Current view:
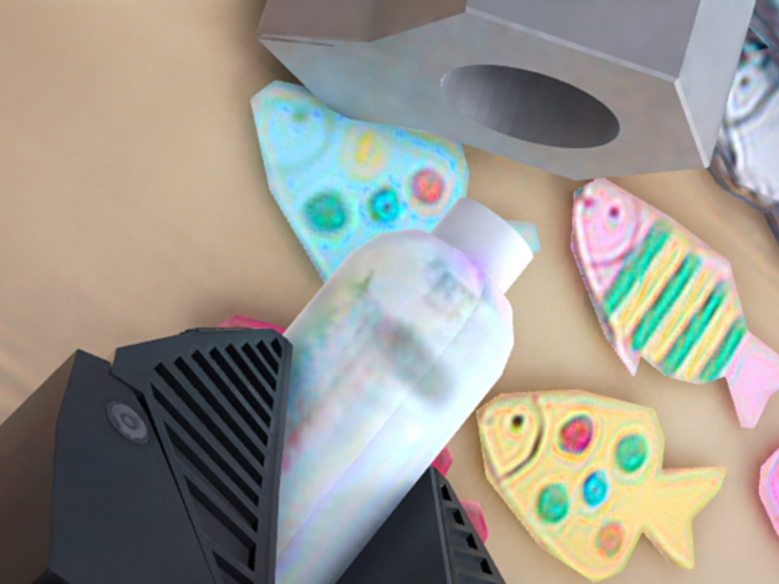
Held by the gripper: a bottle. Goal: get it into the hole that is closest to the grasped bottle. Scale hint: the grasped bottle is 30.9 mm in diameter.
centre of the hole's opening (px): (528, 109)
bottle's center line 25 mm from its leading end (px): (397, 348)
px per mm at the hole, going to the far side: 2.2
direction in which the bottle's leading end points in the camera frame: [0.63, -0.77, 0.10]
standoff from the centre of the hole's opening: 24.5 mm
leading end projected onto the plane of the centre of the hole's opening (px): (537, 89)
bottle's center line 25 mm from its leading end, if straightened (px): (450, 376)

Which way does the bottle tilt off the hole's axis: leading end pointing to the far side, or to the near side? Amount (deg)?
1° to the far side

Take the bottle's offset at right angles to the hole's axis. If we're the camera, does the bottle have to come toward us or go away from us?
away from us

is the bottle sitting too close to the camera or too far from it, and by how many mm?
too close to the camera, 9.4 mm

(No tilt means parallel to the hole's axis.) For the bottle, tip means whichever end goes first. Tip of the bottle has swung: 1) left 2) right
2
